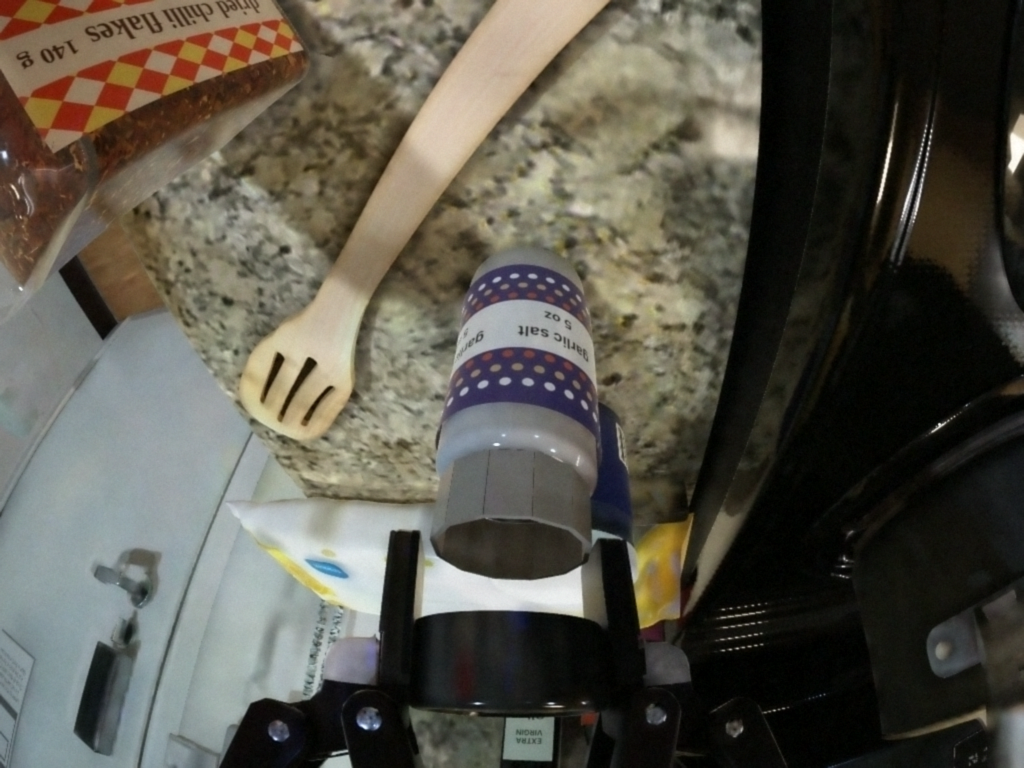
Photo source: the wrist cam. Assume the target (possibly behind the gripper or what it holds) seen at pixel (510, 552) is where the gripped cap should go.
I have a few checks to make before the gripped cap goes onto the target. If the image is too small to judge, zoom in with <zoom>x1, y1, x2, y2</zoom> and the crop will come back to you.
<zoom>320, 448, 640, 768</zoom>
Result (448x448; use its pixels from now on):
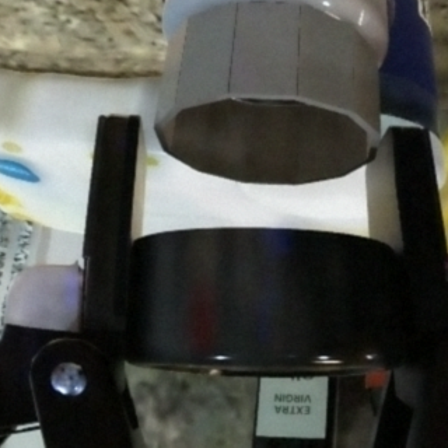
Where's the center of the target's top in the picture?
(266, 146)
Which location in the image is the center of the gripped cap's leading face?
(260, 254)
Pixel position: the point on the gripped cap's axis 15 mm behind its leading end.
(262, 338)
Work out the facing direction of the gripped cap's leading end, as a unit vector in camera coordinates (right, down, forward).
[-0.02, -0.73, 0.68]
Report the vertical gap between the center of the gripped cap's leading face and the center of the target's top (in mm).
17.7
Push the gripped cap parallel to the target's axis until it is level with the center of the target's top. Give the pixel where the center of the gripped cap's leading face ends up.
(266, 161)
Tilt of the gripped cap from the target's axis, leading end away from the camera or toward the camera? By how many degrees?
1 degree toward
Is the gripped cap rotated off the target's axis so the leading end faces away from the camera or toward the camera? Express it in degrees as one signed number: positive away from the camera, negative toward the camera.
-1
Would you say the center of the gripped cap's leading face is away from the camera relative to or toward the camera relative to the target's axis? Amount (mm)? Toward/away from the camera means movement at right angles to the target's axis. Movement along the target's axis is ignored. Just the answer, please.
6.9 mm away
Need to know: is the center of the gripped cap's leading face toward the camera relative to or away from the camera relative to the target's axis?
Away
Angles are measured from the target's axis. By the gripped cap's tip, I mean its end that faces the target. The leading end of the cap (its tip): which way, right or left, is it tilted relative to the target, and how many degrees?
Left, 5°
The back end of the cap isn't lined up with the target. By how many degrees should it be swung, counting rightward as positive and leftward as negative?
-5°
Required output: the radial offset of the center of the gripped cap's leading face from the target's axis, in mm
6.9
